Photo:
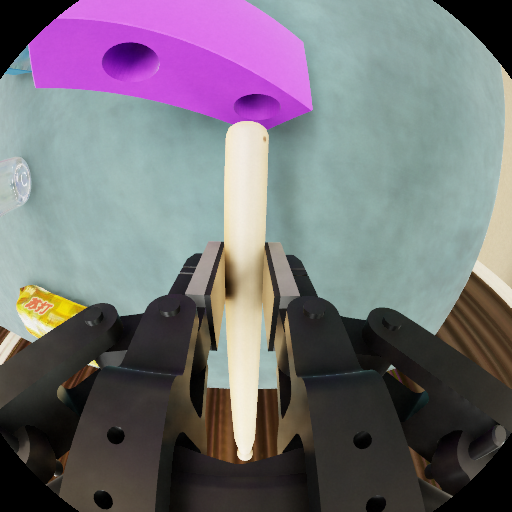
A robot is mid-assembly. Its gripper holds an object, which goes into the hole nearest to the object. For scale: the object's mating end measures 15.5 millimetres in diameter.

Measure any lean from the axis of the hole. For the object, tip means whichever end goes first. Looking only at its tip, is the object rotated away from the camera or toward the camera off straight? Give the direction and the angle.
Toward the camera, 12°

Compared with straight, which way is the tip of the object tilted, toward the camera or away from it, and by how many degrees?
Toward the camera, 12°

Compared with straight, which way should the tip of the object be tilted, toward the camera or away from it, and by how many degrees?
Away from the camera, 12°

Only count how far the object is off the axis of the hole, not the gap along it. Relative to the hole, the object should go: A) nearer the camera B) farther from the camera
B

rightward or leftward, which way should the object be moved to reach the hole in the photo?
rightward

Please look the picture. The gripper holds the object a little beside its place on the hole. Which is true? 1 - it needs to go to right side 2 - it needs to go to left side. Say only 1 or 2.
1

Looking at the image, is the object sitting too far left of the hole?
Yes
